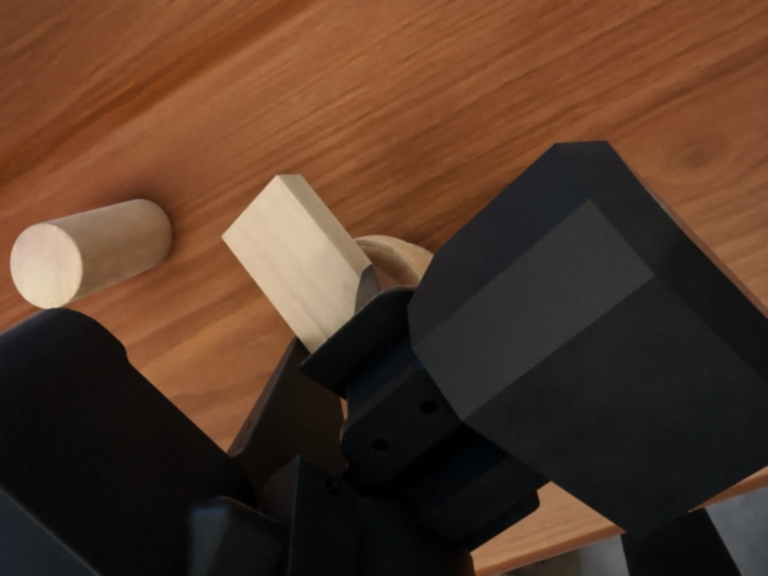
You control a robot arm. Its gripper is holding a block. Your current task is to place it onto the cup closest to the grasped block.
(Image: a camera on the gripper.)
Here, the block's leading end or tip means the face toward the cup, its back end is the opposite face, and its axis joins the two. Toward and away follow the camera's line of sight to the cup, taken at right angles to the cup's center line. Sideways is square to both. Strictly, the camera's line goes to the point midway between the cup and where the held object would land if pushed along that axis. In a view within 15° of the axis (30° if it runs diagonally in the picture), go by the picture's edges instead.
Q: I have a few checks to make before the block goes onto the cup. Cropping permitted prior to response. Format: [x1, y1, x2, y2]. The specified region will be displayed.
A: [100, 120, 510, 530]
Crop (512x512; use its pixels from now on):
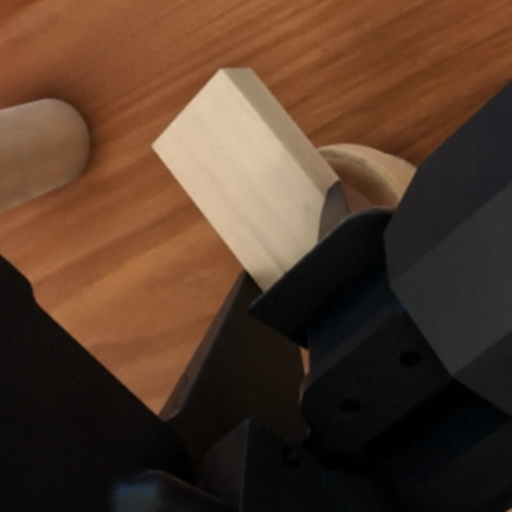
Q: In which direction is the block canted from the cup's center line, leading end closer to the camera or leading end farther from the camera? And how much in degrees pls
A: Closer, 10°
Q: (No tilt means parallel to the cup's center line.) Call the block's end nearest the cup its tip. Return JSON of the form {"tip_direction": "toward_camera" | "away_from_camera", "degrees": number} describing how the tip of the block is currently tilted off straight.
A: {"tip_direction": "toward_camera", "degrees": 10}
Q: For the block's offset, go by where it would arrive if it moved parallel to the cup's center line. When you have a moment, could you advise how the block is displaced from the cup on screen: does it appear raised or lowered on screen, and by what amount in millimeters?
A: Raised, 0.6 mm
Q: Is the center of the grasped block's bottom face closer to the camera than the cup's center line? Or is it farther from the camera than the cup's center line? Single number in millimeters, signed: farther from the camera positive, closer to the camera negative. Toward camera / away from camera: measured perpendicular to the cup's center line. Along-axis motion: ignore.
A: -0.3
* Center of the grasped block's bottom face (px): x=321, y=238
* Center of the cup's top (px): x=328, y=237
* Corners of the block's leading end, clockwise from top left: x=251, y=66, x=476, y=346, x=392, y=410, x=183, y=141
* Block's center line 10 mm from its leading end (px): x=303, y=245
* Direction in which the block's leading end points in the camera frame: [0.40, -0.15, 0.90]
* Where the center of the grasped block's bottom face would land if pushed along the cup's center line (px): x=328, y=235
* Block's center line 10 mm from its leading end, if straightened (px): x=309, y=243
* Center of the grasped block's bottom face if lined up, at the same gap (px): x=321, y=240
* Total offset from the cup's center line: 0.7 mm
